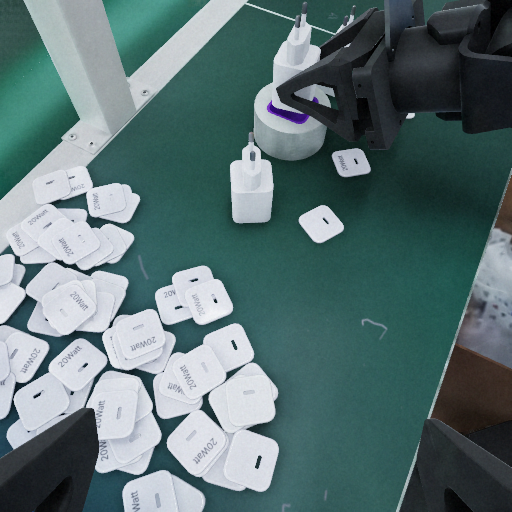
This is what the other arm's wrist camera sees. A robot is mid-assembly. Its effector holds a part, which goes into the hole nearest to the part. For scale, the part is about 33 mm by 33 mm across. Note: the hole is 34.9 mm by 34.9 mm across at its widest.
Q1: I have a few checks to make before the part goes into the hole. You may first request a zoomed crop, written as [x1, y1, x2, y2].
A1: [200, 0, 380, 180]
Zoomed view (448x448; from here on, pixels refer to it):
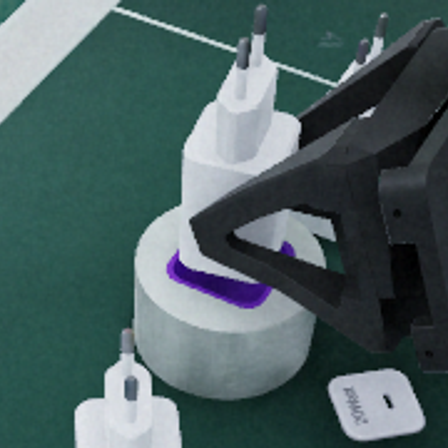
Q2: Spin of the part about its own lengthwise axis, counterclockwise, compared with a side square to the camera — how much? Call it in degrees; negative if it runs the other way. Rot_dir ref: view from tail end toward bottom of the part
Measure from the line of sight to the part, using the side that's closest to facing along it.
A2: -13.2
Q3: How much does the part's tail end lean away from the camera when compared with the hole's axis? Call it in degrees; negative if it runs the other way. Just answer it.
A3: +0.9
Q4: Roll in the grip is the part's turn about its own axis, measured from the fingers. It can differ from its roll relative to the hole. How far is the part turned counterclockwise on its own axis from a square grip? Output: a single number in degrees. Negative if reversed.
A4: +10.0
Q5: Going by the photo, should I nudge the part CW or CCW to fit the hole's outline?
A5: Nudge it 9.3° CW.
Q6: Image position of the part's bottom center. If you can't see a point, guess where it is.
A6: [232, 246]
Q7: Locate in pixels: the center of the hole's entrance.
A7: [230, 260]
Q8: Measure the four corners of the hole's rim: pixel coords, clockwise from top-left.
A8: [209, 216], [293, 248], [253, 308], [166, 273]
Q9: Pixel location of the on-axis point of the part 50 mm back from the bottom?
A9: [244, 117]
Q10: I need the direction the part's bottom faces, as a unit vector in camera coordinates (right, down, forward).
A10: [0.00, 0.50, 0.87]
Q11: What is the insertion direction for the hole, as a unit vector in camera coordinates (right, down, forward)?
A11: [-0.02, 0.48, 0.88]
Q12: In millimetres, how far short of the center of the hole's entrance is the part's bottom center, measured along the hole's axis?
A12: 6.8 mm
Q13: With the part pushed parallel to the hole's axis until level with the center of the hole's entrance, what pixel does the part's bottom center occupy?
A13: [230, 261]
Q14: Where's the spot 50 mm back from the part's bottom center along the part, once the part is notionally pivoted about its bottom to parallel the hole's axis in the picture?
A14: [248, 119]
